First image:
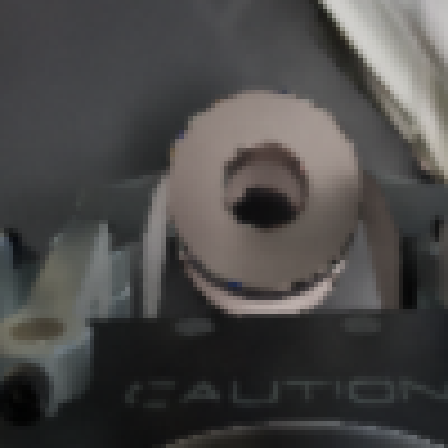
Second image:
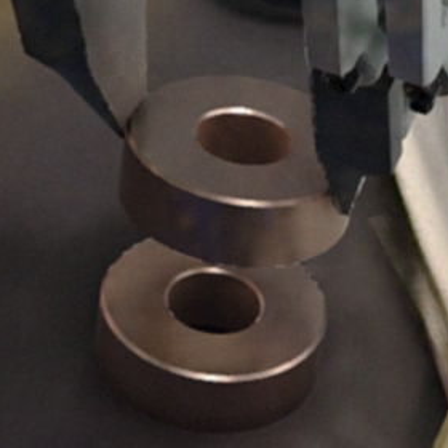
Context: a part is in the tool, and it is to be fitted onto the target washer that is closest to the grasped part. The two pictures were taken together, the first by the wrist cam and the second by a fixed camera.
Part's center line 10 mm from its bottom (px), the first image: [264, 189]
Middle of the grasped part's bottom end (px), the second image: [233, 202]
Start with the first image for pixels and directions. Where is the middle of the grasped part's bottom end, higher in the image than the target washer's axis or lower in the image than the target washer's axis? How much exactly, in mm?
3 mm higher
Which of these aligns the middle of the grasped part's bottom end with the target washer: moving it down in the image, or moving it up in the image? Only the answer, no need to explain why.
Down
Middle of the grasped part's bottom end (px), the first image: [263, 200]
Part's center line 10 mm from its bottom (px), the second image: [241, 153]
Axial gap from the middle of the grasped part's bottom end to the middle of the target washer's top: 20 mm
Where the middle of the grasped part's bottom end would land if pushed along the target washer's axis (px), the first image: [261, 212]
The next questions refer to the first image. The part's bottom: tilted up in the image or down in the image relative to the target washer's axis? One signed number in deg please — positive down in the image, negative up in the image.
5.3
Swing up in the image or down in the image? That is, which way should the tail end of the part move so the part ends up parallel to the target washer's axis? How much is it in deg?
5.3° down
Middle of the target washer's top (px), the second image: [214, 300]
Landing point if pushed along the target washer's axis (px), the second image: [220, 289]
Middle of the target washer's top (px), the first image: [262, 226]
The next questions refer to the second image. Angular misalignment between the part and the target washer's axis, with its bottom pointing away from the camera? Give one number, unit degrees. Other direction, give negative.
-5.3
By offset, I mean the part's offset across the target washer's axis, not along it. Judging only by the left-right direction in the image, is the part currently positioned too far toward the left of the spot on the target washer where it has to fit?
No
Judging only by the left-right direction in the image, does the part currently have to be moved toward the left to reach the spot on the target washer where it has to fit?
Yes
